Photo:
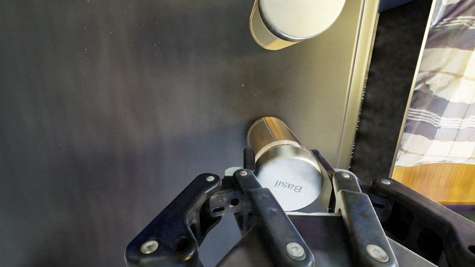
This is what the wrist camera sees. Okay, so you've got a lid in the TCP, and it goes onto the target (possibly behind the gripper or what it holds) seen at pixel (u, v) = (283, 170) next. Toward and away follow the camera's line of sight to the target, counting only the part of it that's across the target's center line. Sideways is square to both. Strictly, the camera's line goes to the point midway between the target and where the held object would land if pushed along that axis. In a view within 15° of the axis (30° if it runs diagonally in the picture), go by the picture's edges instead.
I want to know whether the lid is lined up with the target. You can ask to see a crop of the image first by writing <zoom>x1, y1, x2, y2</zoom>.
<zoom>230, 110, 360, 240</zoom>
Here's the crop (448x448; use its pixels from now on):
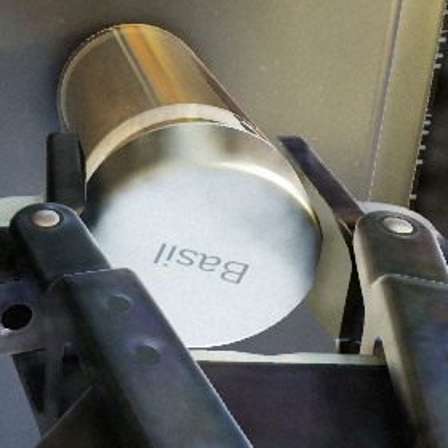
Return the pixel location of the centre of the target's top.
[182, 208]
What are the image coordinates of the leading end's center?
[188, 216]
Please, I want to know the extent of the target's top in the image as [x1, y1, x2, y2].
[77, 109, 287, 299]
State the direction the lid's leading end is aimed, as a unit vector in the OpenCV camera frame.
[0.03, -0.46, 0.89]
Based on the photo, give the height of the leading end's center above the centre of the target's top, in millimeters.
4 mm
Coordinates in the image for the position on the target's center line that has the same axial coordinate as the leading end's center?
[187, 218]
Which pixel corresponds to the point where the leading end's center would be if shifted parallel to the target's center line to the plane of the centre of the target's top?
[184, 206]
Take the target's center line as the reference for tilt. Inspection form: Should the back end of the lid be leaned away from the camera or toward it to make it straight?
The back end should be leaned 8° toward the camera.
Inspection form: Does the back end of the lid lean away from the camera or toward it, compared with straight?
The back end leans 8° away from the camera.
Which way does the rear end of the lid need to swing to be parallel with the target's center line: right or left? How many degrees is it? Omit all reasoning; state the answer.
right, 6°
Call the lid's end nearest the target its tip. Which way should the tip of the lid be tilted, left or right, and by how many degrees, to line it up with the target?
Left, 6 degrees
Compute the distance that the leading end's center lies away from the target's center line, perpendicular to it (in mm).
0 mm
